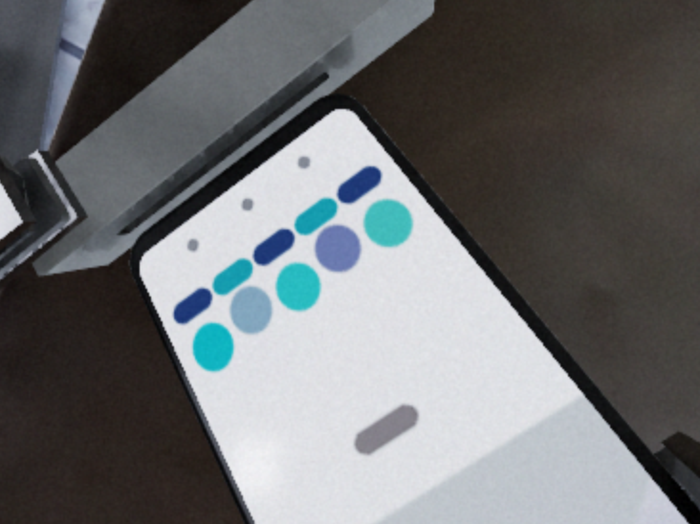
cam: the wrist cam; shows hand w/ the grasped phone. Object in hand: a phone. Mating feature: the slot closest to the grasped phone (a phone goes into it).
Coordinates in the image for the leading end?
[231, 170]

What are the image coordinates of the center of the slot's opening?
[221, 157]

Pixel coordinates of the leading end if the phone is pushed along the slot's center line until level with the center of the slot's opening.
[216, 149]

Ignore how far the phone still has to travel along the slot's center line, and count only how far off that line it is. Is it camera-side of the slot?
Yes.

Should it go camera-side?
No.

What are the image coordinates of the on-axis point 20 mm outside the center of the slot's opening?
[261, 213]

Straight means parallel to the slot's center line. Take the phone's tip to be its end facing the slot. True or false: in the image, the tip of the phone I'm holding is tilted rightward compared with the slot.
True

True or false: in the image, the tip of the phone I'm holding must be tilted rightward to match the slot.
False

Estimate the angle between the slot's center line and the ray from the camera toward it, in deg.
77

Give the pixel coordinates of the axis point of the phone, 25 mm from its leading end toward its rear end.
[279, 247]

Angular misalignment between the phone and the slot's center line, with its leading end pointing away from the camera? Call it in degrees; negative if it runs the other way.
13

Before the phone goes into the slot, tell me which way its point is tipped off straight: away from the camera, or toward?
Away

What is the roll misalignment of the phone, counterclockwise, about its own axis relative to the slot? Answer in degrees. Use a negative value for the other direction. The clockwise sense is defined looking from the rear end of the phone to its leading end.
0
